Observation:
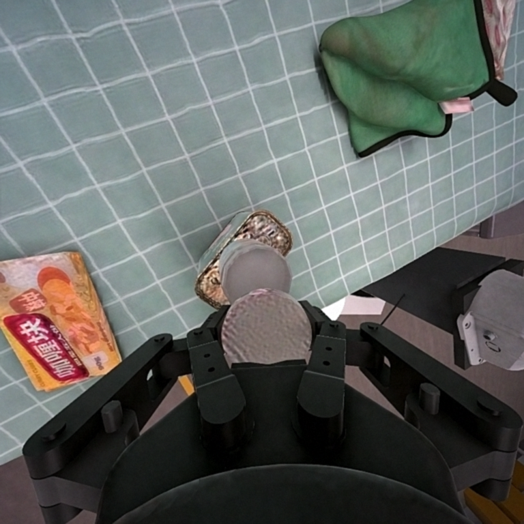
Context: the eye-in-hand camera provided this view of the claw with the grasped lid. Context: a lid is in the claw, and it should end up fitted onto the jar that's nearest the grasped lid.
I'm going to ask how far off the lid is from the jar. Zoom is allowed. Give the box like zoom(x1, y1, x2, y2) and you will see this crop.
zoom(120, 200, 340, 420)
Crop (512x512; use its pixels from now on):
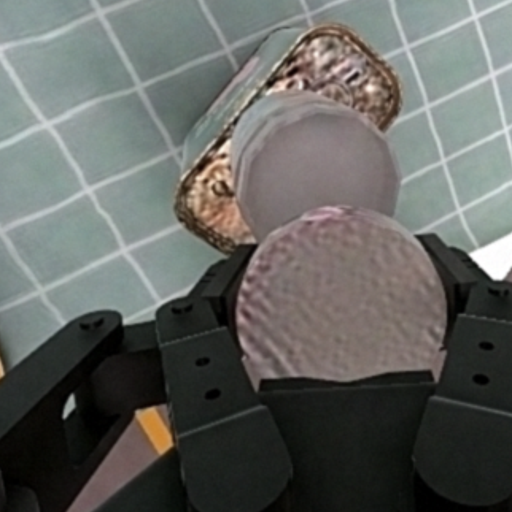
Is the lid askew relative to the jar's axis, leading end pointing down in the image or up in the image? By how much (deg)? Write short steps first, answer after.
Leading end at (340,298)
10 mm back along its center line: (341,318)
If it were straight, that would be at (351,319)
The difference has a component of 2.3 px up in the image
At about 3.38 px/mm, that's 2.3 / 3.38 = 0.7 mm
Its back end leans asin(0.7 / 10) = 4° that way, so its leading end points down in the image
Answer: down, 4°
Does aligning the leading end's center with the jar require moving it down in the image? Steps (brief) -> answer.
Leading end at (340,298), jar at (324,190)
Gap along the axis ≈ 13.1 mm
Pushed straight on, it lands at (327,275)
Its miss has a component of 85.6 px down in the image
Scale that way ≈ 3.09 px/mm
Offset = 85.6 / 3.09 = 27.7 mm
Answer: no
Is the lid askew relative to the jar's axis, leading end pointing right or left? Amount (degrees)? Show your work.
Leading end at (340,298)
10 mm back along its center line: (341,318)
If it were straight, that would be at (351,319)
The difference has a component of 9.8 px left
At about 3.74 px/mm, that's 9.8 / 3.74 = 2.6 mm
Its back end leans asin(2.6 / 10) = 15° that way, so its leading end points right
Answer: right, 15°
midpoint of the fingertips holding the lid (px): (338,269)
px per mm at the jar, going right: 3.4
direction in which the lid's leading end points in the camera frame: [-0.01, -0.18, 0.98]
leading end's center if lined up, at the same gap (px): (337,206)
